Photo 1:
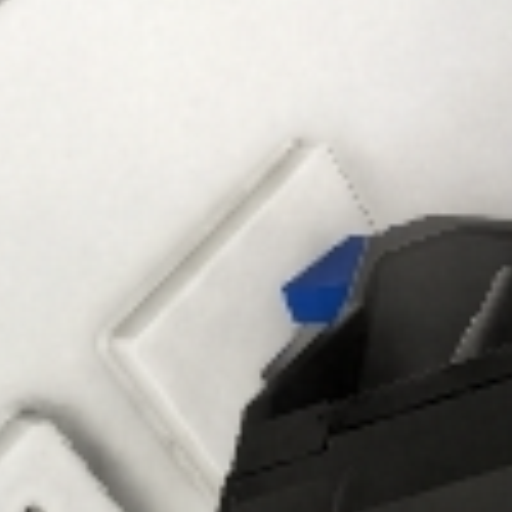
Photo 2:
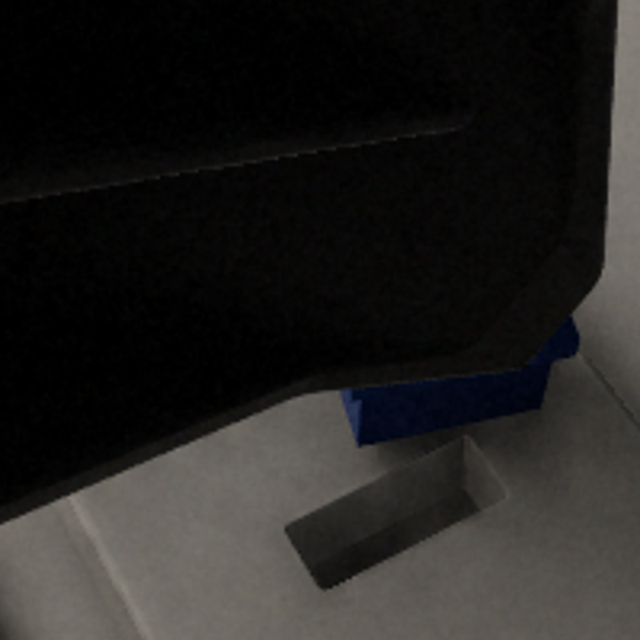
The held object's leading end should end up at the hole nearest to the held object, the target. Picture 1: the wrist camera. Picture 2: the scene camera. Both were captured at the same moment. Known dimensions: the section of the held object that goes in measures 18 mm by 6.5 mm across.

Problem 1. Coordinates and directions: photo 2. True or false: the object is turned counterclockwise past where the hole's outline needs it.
False

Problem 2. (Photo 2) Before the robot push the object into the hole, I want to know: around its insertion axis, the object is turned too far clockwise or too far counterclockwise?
Too far clockwise

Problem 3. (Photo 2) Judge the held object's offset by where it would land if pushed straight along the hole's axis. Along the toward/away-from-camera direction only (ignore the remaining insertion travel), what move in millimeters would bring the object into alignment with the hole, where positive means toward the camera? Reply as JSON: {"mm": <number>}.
{"mm": 11.3}

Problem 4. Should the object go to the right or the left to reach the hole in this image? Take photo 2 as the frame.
The left

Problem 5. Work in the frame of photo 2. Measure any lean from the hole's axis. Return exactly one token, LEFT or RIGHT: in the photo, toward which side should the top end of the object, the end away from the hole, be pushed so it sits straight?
LEFT
